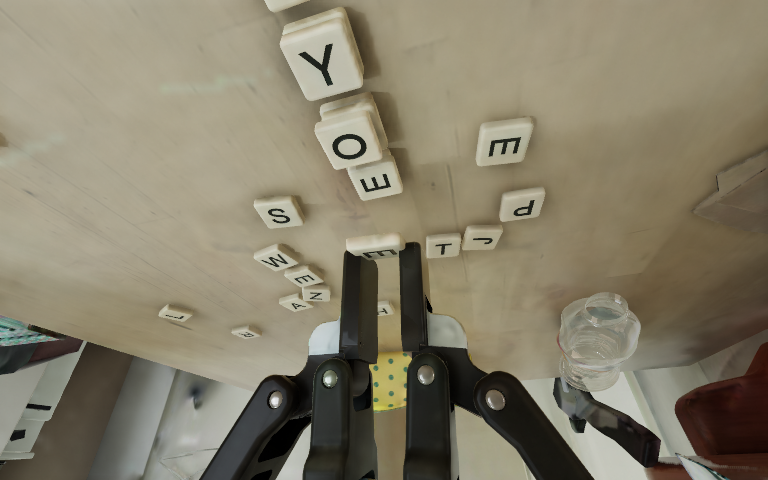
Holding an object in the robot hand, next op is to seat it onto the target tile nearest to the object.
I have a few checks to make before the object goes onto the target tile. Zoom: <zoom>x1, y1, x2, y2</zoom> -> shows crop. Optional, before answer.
<zoom>270, 130, 450, 310</zoom>
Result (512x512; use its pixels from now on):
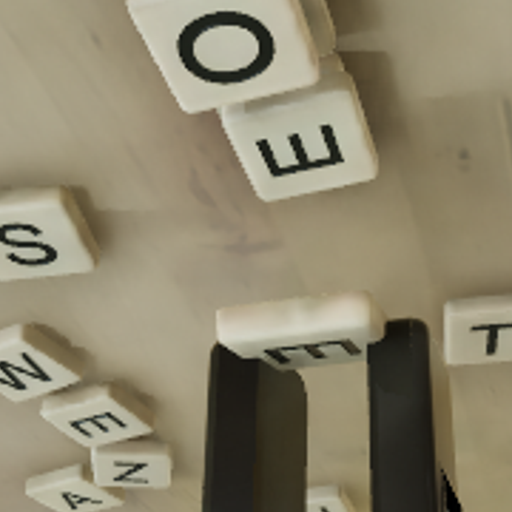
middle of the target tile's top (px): (303, 151)
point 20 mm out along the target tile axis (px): (306, 260)
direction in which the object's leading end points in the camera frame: [-0.06, -0.96, 0.28]
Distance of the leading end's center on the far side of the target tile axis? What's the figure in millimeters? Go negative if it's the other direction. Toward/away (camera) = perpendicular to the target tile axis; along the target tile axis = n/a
-0.3
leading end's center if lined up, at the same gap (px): (308, 319)
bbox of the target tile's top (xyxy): [217, 88, 381, 206]
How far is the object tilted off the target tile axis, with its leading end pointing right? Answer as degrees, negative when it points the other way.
-1
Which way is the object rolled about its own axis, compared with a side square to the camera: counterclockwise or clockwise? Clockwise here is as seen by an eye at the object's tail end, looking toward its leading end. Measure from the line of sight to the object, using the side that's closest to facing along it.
counterclockwise
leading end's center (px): (310, 318)
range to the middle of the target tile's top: 13.8 cm
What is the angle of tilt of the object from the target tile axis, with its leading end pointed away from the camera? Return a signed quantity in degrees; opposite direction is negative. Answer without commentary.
-18
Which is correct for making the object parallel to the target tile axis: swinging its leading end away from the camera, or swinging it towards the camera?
away
